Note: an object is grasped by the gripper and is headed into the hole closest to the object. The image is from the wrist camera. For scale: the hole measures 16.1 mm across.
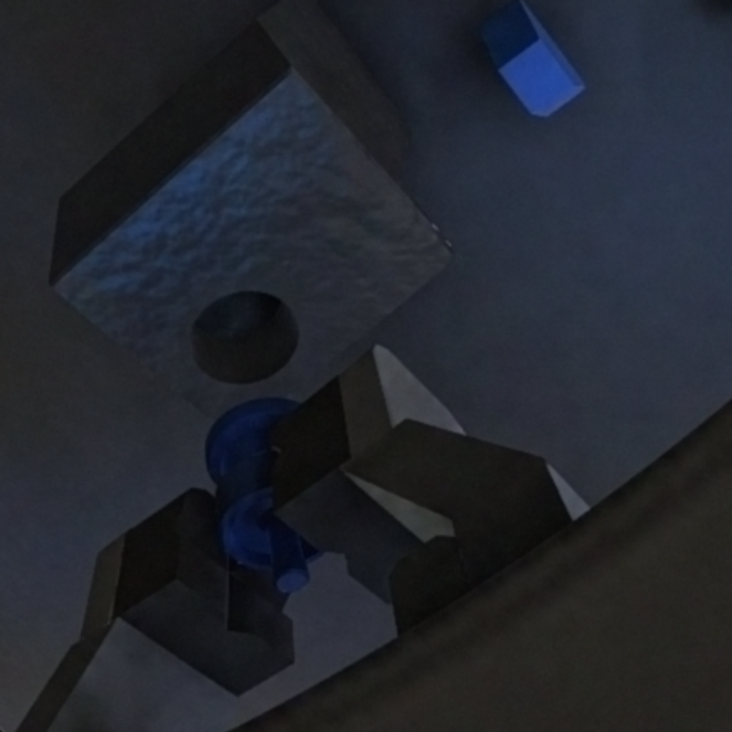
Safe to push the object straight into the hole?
Not yet. Swing the object's back end 2.9° to the right, pivoting on its leading end. Move the object 0.7 mm to the right and 1.4 mm away from the viewer. Then guide it straight in.
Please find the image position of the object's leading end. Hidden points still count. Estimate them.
(265, 442)
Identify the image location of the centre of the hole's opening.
(244, 339)
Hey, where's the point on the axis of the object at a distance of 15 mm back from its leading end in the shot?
(280, 531)
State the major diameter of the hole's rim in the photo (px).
111
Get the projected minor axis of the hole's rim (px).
91
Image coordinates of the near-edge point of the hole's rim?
(233, 292)
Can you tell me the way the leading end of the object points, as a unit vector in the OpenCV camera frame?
[-0.09, -0.42, 0.90]
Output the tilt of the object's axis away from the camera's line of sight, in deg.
41.2
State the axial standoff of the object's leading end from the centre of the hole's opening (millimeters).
25.6
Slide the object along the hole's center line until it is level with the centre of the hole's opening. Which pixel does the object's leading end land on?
(237, 332)
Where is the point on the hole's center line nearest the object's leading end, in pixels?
(273, 449)
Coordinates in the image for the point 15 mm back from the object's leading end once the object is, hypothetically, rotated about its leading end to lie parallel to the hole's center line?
(287, 527)
